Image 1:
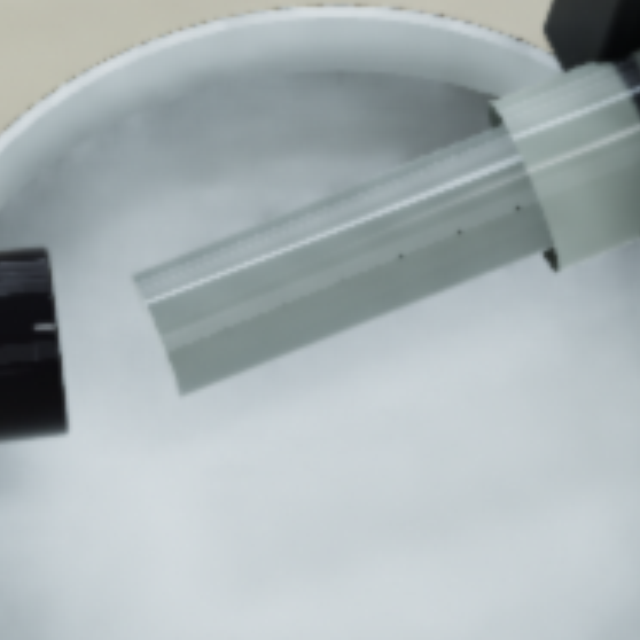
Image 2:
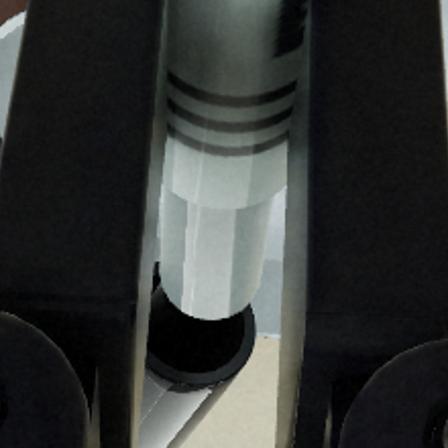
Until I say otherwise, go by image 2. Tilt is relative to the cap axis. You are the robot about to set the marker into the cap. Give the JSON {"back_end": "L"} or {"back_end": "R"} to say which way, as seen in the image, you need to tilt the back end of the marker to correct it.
{"back_end": "R"}
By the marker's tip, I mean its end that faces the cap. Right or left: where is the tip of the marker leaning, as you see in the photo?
right
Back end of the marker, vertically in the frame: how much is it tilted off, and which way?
4°, down
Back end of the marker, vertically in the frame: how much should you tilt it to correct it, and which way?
4°, up
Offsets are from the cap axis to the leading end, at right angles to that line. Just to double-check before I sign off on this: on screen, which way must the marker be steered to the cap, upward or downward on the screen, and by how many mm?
Downward, 1.6 mm
